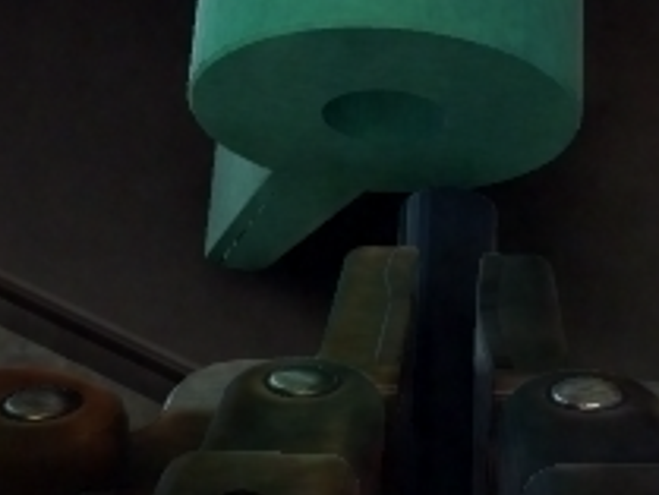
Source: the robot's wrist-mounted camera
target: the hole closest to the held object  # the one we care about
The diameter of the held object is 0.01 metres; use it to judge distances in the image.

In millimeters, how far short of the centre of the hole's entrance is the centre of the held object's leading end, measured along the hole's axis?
2.8 mm

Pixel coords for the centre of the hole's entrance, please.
(385, 117)

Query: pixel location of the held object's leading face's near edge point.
(450, 184)

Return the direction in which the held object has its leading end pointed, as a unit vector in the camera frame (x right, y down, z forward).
[0.02, -0.85, 0.52]

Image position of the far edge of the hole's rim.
(384, 143)

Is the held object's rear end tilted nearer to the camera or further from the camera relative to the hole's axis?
nearer

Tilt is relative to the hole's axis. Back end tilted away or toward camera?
toward

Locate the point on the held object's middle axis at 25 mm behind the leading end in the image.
(440, 435)

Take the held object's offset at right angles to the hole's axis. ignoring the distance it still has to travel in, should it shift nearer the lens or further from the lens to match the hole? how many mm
nearer the lens, 15.3 mm

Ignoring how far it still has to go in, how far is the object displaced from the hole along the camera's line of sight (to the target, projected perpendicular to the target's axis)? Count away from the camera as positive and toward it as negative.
+15.3 mm

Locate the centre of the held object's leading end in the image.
(448, 207)

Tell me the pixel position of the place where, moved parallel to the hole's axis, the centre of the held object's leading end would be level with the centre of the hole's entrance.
(449, 183)

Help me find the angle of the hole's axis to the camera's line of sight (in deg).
65 degrees

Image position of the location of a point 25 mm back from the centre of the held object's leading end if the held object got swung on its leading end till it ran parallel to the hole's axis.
(437, 443)
